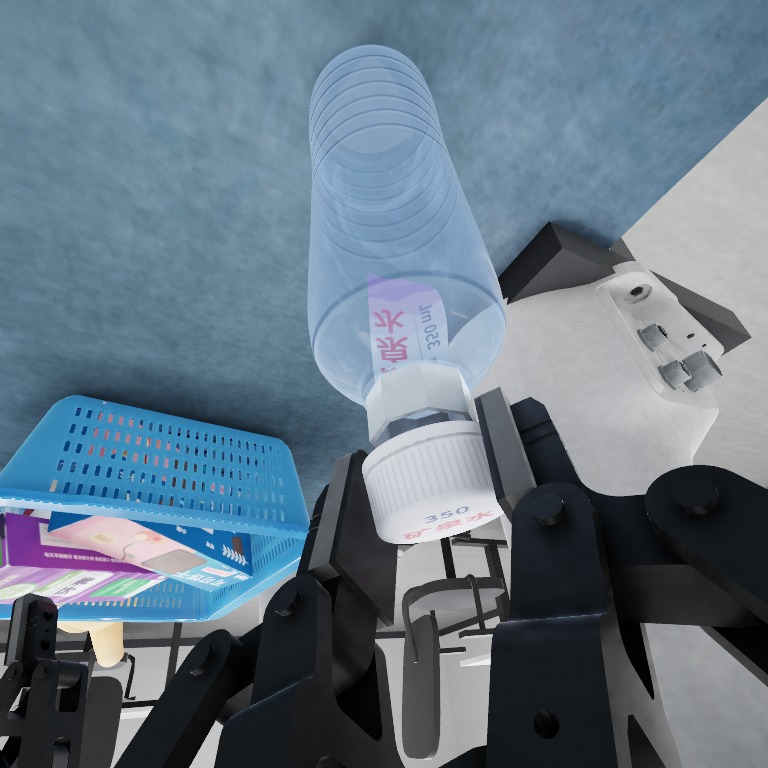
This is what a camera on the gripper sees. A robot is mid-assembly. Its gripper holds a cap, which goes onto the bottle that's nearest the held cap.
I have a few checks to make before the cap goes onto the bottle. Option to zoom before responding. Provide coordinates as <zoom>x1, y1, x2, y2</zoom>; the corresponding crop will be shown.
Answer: <zoom>310, 340, 530, 560</zoom>
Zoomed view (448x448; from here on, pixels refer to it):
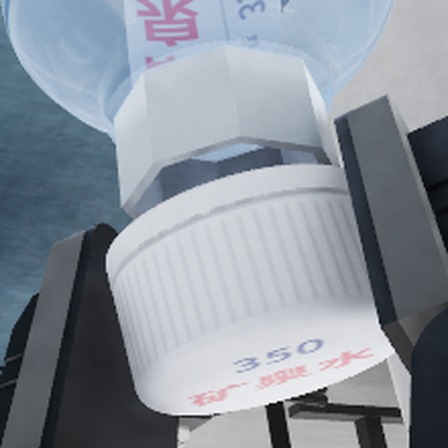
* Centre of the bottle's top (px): [234, 197]
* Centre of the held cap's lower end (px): [239, 232]
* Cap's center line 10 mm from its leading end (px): [263, 310]
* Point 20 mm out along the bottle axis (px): [260, 354]
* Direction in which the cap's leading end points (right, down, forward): [-0.23, -0.82, 0.52]
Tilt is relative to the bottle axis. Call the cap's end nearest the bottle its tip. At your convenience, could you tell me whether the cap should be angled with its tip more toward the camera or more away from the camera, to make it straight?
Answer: Away
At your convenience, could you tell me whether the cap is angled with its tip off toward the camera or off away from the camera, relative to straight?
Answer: Toward
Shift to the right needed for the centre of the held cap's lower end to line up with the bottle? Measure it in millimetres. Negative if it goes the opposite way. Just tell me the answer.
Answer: 0
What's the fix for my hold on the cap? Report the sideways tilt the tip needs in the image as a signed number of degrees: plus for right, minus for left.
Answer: 7°
